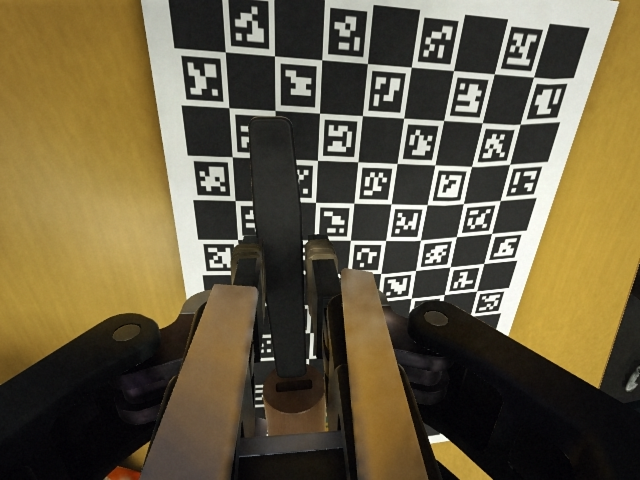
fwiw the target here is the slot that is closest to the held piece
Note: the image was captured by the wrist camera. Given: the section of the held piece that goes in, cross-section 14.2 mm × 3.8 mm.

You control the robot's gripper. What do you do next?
Shift the held piece 3 mm nearer to the camera. Then push it straight in.
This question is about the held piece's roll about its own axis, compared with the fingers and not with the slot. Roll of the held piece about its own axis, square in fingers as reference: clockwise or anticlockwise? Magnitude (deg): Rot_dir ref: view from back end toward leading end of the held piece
0.3 degrees anticlockwise
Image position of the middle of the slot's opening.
(294, 385)
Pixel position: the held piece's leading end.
(292, 375)
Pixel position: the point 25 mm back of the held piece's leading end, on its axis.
(288, 329)
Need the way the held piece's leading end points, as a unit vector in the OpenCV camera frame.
[0.02, 0.89, 0.46]
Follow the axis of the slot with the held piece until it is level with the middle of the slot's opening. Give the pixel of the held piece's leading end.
(292, 380)
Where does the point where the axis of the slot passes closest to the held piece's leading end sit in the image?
(293, 380)
